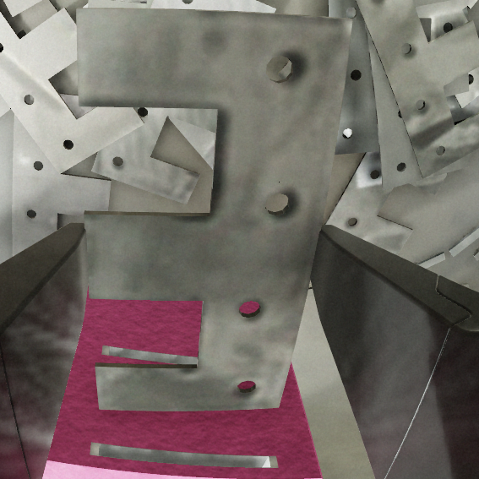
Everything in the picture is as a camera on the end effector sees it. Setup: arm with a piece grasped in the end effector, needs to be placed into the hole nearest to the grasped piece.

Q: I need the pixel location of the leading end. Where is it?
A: (189, 409)
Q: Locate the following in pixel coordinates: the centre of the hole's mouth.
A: (186, 458)
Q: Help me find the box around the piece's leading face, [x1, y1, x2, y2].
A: [99, 403, 278, 409]
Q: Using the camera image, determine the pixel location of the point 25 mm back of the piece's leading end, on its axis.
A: (195, 346)
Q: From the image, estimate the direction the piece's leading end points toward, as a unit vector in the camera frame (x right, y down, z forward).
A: [-0.02, 0.92, 0.39]
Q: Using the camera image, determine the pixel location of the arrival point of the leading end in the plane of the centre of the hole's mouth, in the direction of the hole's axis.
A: (174, 451)
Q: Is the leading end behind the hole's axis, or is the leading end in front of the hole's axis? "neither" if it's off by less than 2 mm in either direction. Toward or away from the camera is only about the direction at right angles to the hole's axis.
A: neither
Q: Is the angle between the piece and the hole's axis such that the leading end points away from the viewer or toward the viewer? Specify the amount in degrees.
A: 4 degrees away
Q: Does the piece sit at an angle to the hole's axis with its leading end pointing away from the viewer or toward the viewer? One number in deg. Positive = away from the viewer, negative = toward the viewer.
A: +4
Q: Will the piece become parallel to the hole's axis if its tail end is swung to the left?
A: no
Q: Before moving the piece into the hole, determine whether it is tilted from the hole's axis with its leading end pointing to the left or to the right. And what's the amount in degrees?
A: 8 degrees right
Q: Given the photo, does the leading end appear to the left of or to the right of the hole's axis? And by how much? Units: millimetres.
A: 4.1 mm left
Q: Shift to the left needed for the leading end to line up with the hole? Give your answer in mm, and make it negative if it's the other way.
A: -4.1
